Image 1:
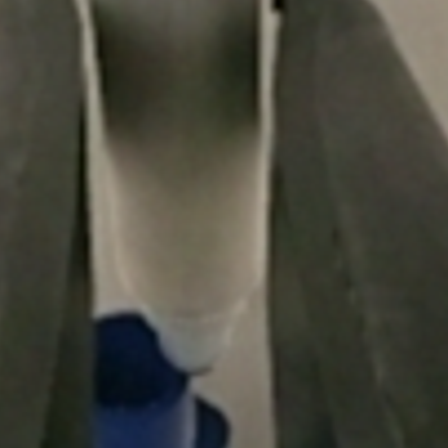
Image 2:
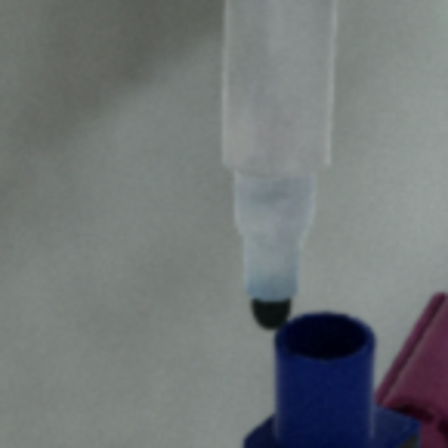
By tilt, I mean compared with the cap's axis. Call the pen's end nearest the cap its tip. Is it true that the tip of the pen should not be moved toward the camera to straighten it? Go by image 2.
Yes
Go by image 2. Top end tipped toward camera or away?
away
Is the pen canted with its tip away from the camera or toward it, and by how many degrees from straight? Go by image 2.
Tip toward the camera, 10°
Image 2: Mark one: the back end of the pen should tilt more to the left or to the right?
left
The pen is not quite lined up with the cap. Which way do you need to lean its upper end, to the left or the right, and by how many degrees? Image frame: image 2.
To the left, 2°
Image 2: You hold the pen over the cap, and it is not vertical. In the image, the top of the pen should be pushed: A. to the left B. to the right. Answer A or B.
A
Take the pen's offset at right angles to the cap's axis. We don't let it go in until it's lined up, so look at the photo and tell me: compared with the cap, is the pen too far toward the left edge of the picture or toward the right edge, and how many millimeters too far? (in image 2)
Toward the left edge, 4.8 mm
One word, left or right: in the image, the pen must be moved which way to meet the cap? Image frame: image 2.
right
